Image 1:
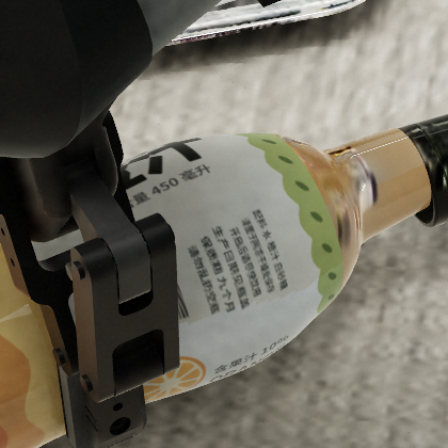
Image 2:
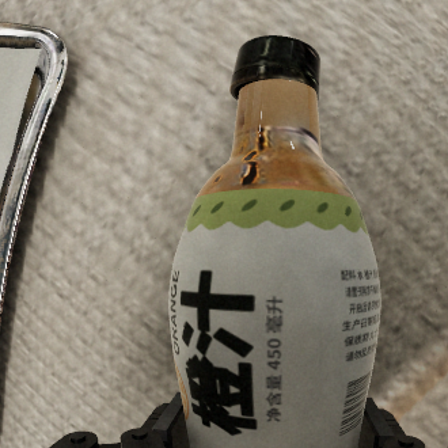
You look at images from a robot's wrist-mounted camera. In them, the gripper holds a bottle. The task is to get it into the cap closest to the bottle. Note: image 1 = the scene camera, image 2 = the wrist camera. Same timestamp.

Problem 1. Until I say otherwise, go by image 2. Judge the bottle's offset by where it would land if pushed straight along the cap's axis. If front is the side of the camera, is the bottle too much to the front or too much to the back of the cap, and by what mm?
Too much to the front, 7.1 mm.
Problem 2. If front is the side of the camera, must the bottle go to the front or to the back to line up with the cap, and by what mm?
To the back, 7.1 mm.
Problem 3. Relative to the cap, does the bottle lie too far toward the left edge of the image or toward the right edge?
It lies too far toward the right edge.
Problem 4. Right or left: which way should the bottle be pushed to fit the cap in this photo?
It should be pushed to the left.
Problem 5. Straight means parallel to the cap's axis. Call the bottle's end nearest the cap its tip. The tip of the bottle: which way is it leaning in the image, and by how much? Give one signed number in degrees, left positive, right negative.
5°
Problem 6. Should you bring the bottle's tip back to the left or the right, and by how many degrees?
The right, 5°
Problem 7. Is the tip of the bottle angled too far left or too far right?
Too far left
